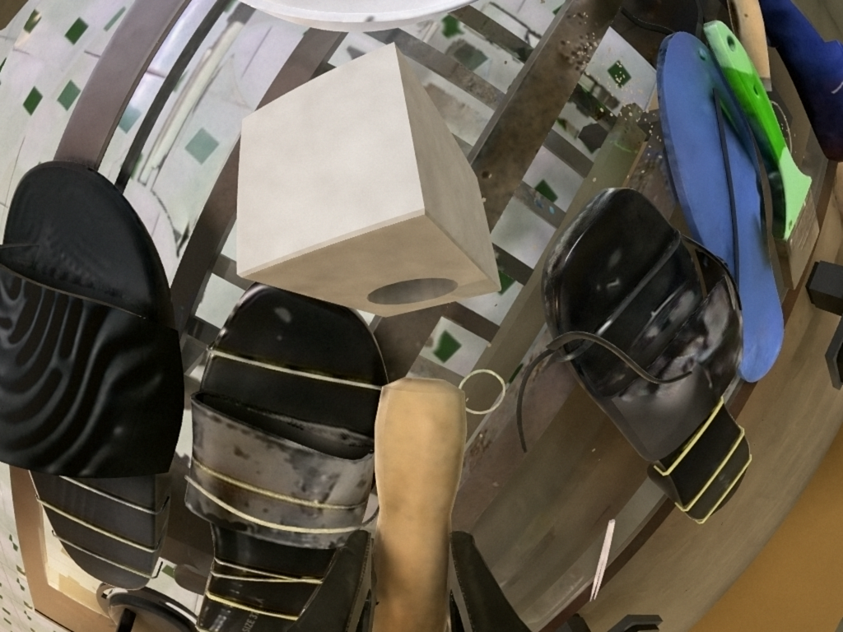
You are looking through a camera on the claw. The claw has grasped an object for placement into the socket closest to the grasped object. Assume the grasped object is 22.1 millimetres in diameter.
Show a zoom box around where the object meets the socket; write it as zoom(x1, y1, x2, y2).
zoom(110, 110, 620, 620)
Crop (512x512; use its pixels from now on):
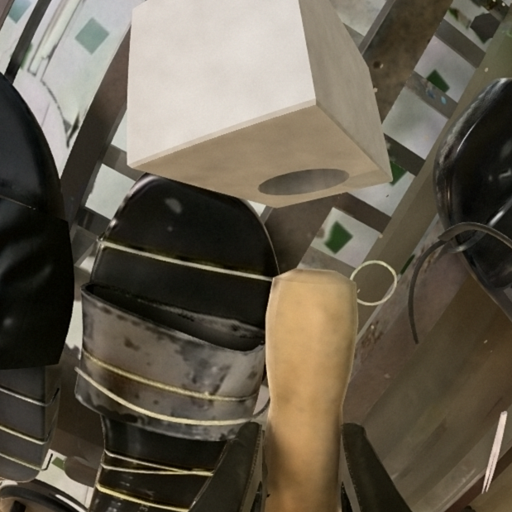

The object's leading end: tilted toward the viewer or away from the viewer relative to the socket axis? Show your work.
If it were straight, the object would be seen about 88° from end-on
It's seen about 93° from end-on
Its back end leans 93 - 88 = 5° away from the viewer, so its leading end points toward the viewer
Answer: toward

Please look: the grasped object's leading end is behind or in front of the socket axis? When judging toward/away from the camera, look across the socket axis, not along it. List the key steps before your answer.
Leading end at (315,269), socket at (303,183)
Gap along the axis ≈ 22.6 mm
Pushed straight in, it lands at (301,179)
Its miss has a component of 3.8 px toward the viewer
Scale that way ≈ 0.99 px/mm
Offset = 3.8 / 0.99 = 3.8 mm
Answer: in front

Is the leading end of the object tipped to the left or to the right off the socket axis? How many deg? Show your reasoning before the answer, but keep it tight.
Leading end at (315,269)
50 mm back along its center line: (302,456)
If it were straight, that would be at (345,462)
The difference has a component of 42.0 px to the left
At about 3.92 px/mm, that's 42.0 / 3.92 = 10.7 mm
Its back end leans asin(10.7 / 50) = 12° that way, so its leading end points to the right
Answer: 12 deg right
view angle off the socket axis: 76 deg
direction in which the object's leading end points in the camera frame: [0.06, -0.99, 0.10]
